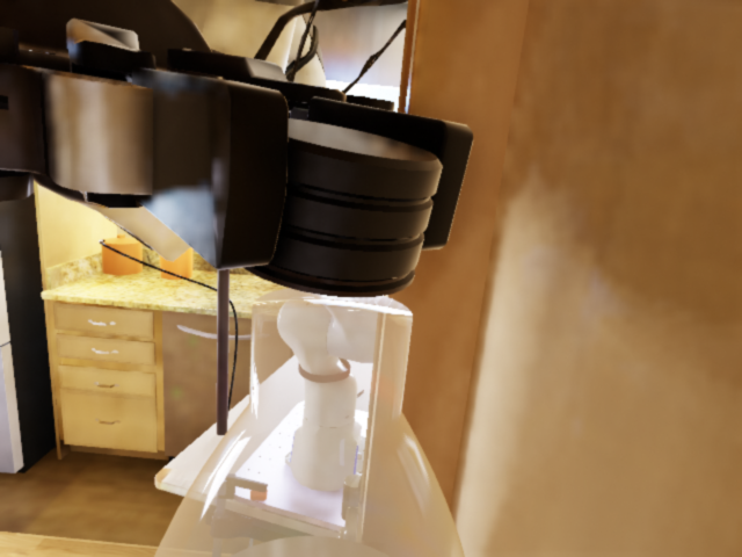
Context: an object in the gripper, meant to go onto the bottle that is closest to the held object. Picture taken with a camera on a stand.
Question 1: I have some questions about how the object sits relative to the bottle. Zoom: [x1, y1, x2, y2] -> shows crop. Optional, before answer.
[180, 110, 480, 410]
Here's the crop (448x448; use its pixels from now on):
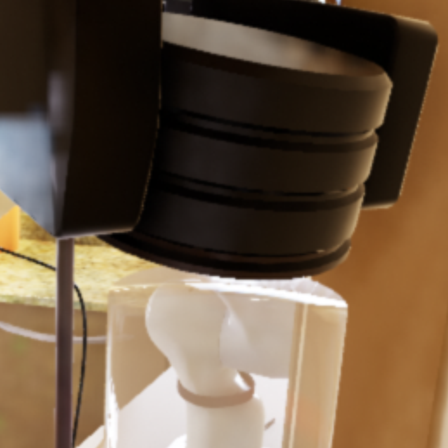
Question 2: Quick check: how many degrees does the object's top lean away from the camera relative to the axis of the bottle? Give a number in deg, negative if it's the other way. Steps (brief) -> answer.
If it were straight, the object would be seen about 78° from end-on
It's seen about 69° from end-on
Its top leans 78 - 69 = 9° nearer to the camera, so its leading end points further from the camera
=> -9
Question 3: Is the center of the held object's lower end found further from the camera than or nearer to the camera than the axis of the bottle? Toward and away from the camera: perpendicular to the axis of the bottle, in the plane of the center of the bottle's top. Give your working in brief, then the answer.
Leading end at (214, 218), bottle at (229, 296)
Gap along the axis ≈ 7.4 mm
Pushed straight on, it lands at (210, 284)
Its miss has a component of 10.2 px further from the camera
Scale that way ≈ 2.86 px/mm
Offset = 10.2 / 2.86 = 3.6 mm
=> further
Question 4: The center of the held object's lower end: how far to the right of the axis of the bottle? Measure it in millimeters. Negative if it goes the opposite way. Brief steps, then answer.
Leading end at (214, 218), bottle at (229, 296)
Gap along the axis ≈ 7.4 mm
Pushed straight on, it lands at (210, 284)
Its miss has a component of 20.3 px to the left
Scale that way ≈ 9.29 px/mm
Offset = 20.3 / 9.29 = 2.2 mm
=> -2.2
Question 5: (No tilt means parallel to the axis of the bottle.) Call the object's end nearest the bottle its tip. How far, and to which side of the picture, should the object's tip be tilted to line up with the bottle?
6° to the right
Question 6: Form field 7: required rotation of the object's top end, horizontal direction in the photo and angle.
Left, 6°
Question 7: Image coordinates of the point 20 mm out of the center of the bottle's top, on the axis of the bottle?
(244, 103)
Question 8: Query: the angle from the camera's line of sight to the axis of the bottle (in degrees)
72
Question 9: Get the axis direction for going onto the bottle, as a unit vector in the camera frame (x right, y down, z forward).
[-0.09, 0.96, 0.25]
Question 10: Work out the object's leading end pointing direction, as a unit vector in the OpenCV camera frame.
[-0.20, 0.90, 0.38]
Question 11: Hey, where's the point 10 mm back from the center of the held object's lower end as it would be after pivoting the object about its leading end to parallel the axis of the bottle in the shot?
(220, 124)
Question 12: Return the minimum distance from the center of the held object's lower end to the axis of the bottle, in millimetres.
4.2
